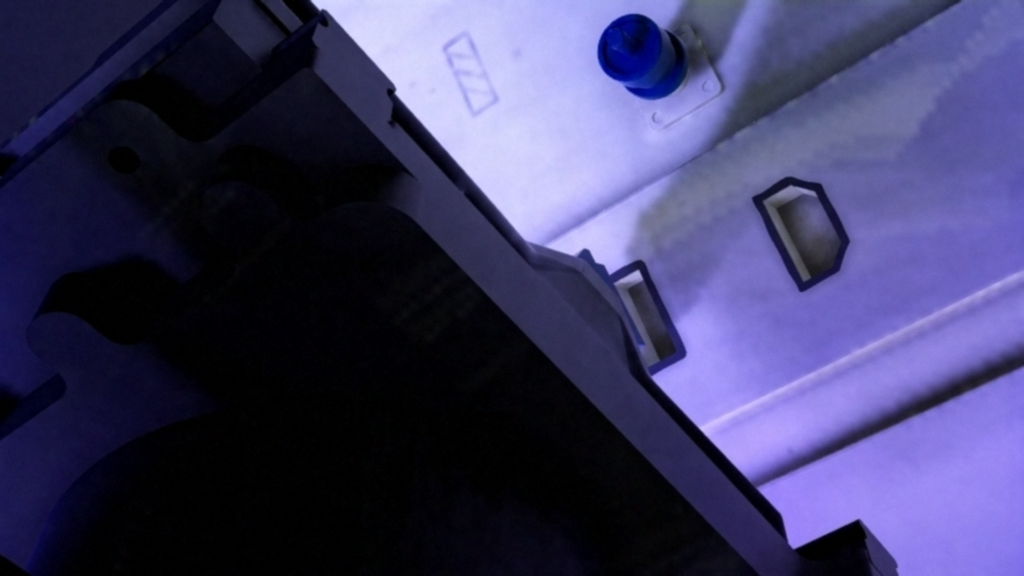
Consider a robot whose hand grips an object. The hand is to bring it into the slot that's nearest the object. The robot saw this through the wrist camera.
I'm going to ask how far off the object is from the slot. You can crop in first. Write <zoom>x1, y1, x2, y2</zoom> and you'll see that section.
<zoom>560, 230, 710, 380</zoom>
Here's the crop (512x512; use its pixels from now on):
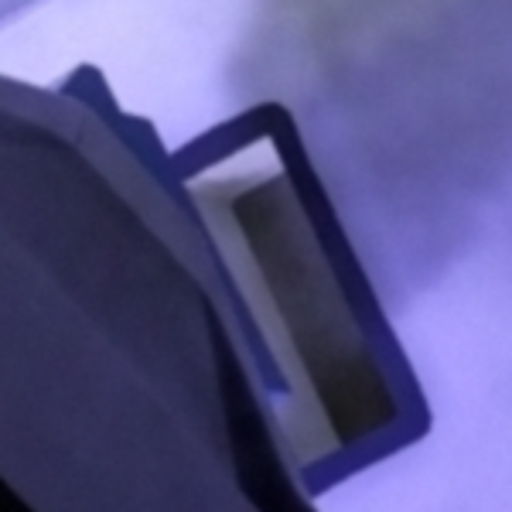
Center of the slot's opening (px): [281, 300]
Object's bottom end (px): [172, 283]
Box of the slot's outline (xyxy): [164, 129, 401, 471]
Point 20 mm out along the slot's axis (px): [152, 277]
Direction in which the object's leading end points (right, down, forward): [0.45, 0.08, 0.89]
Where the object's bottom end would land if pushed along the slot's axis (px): [255, 297]
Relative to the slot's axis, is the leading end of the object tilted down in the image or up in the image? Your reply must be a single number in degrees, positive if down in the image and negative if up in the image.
-0.1
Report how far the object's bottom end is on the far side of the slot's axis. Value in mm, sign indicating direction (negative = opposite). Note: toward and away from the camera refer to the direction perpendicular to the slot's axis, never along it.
1.7
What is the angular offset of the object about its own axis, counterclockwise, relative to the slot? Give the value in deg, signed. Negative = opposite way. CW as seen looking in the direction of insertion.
2.8
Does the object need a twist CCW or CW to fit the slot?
It needs a 2.8° twist CW.
